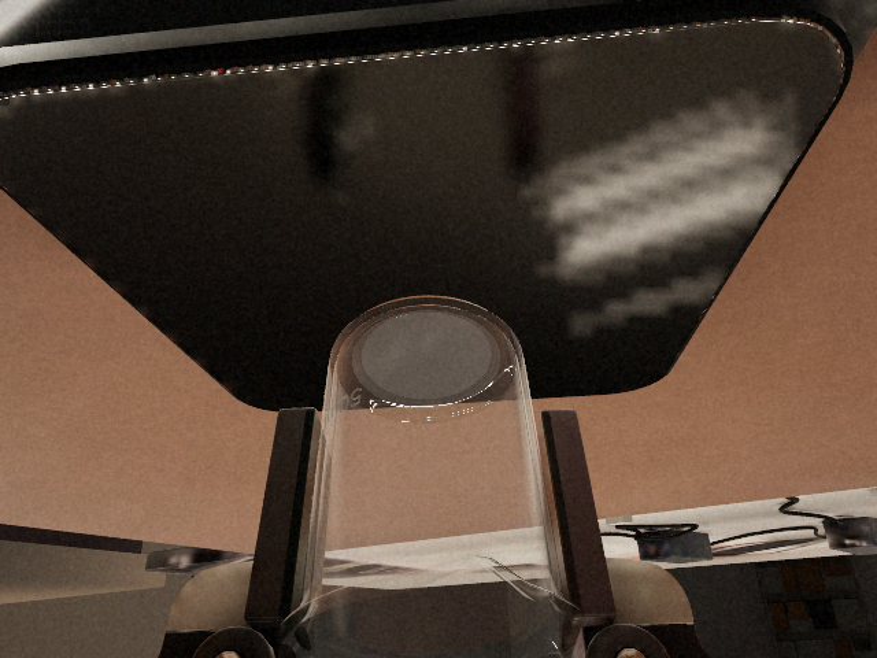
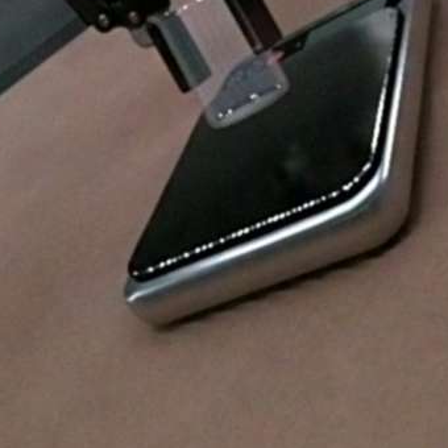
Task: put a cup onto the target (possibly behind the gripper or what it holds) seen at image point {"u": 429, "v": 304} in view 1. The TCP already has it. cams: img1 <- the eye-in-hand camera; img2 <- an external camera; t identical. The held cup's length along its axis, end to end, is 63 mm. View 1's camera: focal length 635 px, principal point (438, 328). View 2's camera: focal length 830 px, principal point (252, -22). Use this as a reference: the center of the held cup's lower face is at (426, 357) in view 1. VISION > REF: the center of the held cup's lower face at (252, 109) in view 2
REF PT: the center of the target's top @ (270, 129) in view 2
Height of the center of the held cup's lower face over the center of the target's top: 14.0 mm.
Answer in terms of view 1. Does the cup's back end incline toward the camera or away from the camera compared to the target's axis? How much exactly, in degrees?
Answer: toward, 18 degrees
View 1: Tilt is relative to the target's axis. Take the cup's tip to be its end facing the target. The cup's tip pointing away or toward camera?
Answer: away
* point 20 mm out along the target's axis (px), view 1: (431, 382)
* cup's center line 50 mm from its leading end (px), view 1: (432, 572)
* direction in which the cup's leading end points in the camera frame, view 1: [-0.03, -0.71, 0.70]
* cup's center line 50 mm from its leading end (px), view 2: (205, 18)
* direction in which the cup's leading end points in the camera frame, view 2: [0.46, 0.89, -0.02]
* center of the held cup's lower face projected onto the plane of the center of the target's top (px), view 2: (268, 129)
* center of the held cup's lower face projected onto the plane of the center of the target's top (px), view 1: (425, 304)
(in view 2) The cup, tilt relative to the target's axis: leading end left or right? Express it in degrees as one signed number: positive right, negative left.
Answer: -12
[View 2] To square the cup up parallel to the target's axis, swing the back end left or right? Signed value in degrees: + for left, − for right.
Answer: 12
